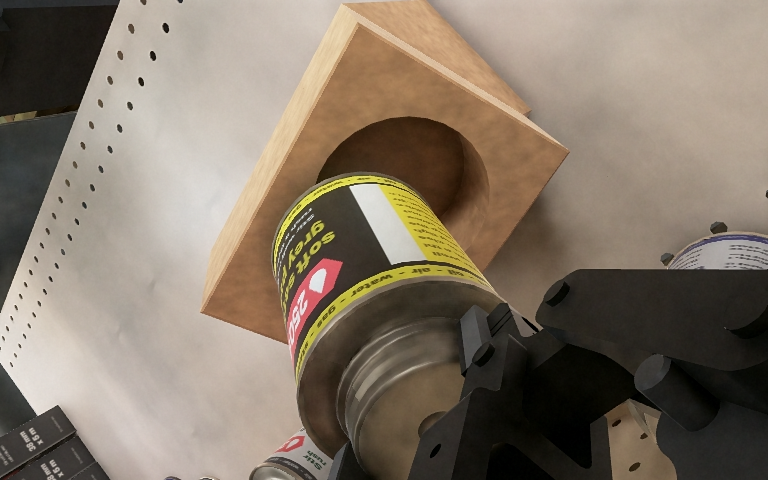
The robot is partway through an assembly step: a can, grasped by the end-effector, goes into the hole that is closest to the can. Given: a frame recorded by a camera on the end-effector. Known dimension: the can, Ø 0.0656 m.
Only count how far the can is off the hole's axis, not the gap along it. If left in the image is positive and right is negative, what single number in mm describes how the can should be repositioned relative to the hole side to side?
-22.5 mm
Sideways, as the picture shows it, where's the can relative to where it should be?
Too far left
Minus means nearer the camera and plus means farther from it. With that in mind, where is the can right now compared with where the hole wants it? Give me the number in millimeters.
+9.4 mm
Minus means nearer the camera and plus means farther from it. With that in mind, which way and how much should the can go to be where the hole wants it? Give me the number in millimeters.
-9.4 mm
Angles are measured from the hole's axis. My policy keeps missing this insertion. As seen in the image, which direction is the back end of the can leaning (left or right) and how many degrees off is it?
Right, 5 degrees
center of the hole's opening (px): (402, 205)
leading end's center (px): (357, 251)
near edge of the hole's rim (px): (375, 122)
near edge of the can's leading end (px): (328, 177)
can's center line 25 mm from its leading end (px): (372, 284)
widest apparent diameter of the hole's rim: 181 px
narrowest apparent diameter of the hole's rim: 161 px
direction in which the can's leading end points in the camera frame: [-0.25, -0.44, 0.87]
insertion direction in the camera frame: [-0.16, -0.46, 0.87]
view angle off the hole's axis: 27°
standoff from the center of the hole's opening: 6.0 mm
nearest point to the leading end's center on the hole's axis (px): (405, 211)
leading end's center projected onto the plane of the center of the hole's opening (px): (355, 244)
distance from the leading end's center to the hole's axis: 24.4 mm
